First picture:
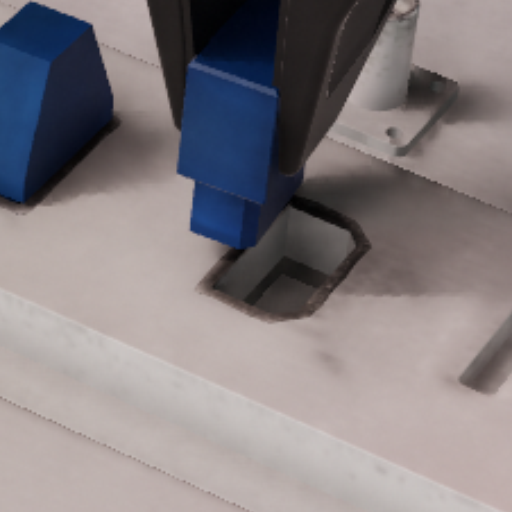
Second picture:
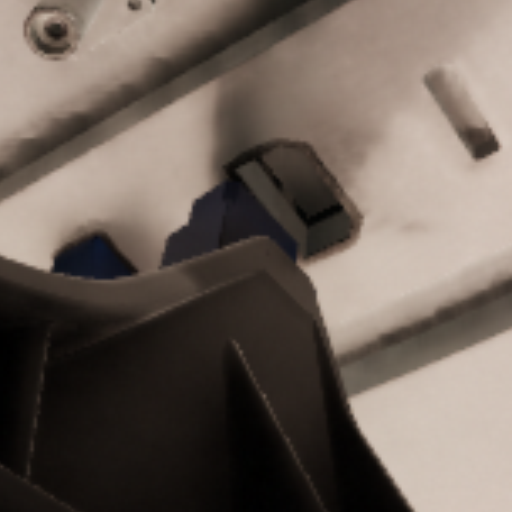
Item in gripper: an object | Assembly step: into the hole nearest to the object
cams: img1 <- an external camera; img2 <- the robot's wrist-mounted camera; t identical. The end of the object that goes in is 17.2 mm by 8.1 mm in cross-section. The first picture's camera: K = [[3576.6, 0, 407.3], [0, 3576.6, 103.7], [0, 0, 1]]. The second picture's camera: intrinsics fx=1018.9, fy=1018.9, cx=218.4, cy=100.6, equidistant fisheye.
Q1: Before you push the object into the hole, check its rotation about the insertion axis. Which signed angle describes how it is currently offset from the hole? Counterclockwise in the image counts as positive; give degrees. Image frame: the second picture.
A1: +5°

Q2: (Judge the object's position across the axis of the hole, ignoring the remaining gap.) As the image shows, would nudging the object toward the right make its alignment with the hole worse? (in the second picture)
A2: No

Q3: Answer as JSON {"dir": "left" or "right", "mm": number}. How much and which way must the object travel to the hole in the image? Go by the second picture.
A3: {"dir": "right", "mm": 7}

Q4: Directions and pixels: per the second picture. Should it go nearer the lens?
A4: Yes
